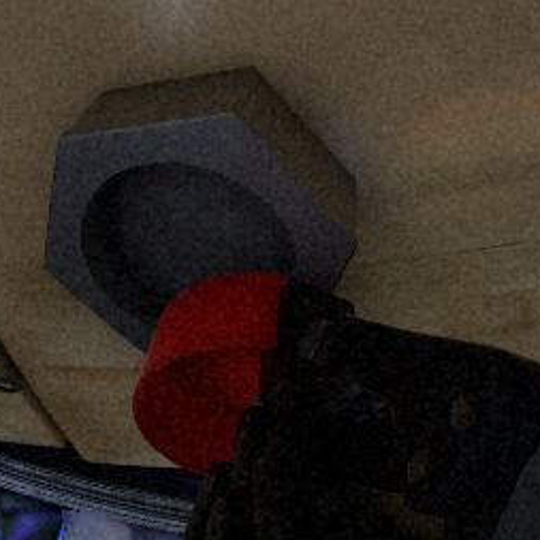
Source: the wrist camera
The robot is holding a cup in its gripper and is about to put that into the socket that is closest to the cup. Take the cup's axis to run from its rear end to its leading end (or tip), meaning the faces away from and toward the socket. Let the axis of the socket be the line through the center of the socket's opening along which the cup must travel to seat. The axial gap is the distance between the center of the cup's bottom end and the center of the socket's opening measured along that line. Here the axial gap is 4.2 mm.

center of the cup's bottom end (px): [258, 346]
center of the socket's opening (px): [184, 261]
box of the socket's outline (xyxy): [80, 163, 297, 340]
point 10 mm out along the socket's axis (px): [177, 281]
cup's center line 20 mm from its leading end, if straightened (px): [251, 391]
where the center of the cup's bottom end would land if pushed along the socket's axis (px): [260, 338]

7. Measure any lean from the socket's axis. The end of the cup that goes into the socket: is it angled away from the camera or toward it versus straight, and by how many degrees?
Away from the camera, 2°

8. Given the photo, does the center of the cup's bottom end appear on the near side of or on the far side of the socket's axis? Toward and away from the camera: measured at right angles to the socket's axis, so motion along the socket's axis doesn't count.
far side

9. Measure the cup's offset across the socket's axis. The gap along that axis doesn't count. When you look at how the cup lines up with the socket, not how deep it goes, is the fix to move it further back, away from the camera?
No

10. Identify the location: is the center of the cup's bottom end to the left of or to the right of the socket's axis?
right

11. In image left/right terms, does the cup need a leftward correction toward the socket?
Yes
